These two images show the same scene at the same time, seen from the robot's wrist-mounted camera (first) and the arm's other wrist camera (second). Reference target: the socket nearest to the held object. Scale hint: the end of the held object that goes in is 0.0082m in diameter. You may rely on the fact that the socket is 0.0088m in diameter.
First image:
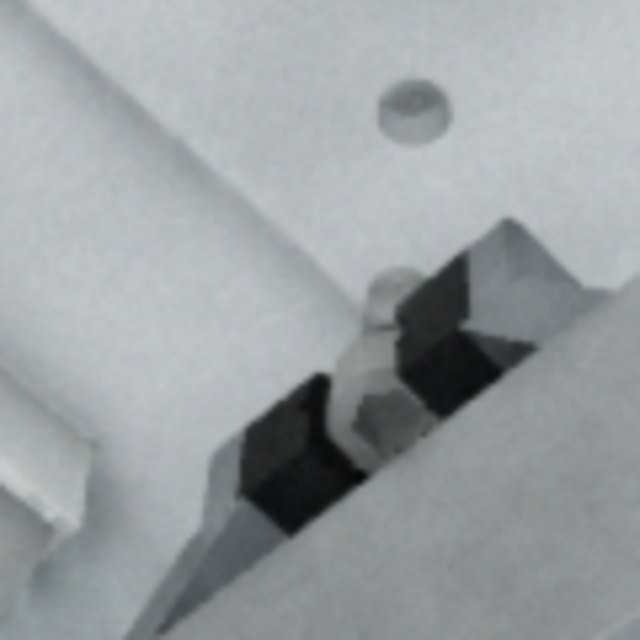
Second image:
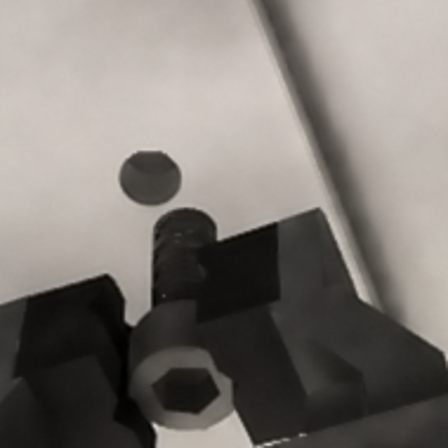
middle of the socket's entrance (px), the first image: (414, 114)
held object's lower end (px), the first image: (402, 300)
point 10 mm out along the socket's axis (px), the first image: (419, 151)
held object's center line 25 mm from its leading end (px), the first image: (392, 406)
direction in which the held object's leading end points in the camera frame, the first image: [0.10, -0.46, 0.88]
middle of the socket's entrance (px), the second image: (150, 178)
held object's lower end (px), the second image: (184, 231)
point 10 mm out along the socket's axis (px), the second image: (145, 213)
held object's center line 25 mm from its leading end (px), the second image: (185, 369)
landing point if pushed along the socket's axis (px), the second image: (192, 130)
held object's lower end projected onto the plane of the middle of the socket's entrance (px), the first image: (391, 185)
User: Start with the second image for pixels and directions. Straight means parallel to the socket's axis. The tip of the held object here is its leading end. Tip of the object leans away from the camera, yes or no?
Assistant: No
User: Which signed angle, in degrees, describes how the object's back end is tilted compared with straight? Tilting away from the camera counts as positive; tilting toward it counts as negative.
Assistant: +7.0°
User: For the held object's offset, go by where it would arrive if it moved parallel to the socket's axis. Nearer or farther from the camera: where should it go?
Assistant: farther
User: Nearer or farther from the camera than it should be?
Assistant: nearer
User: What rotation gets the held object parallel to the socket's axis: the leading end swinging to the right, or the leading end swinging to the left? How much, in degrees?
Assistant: right, 3.3°
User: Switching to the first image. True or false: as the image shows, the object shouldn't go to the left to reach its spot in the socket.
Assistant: True
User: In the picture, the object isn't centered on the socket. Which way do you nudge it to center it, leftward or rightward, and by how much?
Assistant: Rightward, 4 mm
